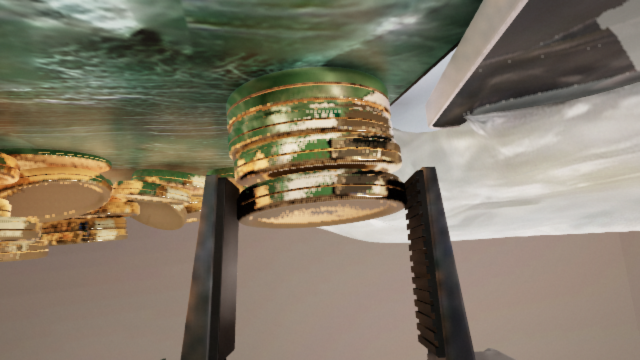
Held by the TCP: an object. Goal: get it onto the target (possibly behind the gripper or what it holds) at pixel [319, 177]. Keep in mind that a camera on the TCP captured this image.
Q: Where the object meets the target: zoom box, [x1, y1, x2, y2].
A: [190, 20, 490, 320]
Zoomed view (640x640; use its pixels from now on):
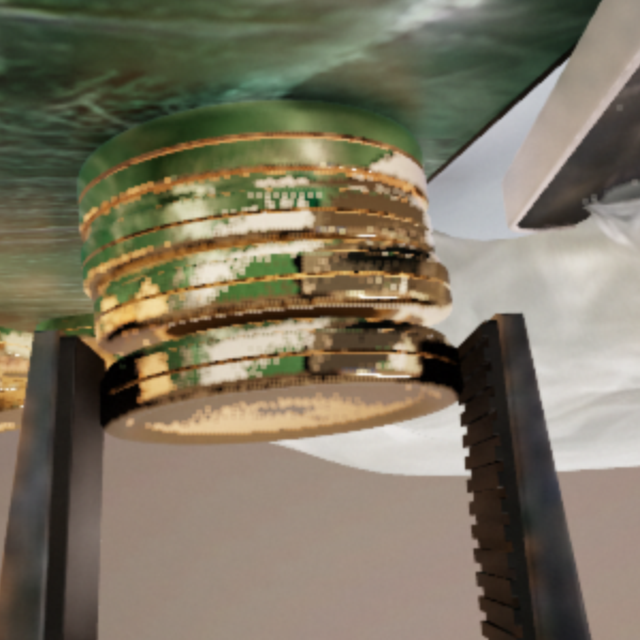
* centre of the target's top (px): [275, 336]
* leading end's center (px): [278, 368]
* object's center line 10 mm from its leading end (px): [283, 415]
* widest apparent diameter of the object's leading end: 345 px
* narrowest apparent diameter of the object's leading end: 79 px
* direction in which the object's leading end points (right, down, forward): [-0.09, -0.96, 0.26]
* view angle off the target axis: 83°
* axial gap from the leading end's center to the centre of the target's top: 7 mm
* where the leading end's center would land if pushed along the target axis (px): [275, 336]
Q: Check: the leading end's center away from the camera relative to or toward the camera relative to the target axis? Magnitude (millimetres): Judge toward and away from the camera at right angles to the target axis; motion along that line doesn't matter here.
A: Can't tell exactly from this view: somewhere between 2 mm toward and 13 mm away. I'd look again from closer, or from another side.
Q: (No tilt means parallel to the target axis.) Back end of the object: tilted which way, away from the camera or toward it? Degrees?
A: Toward the camera, 8°
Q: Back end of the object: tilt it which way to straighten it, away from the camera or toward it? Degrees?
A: Away from the camera, 8°
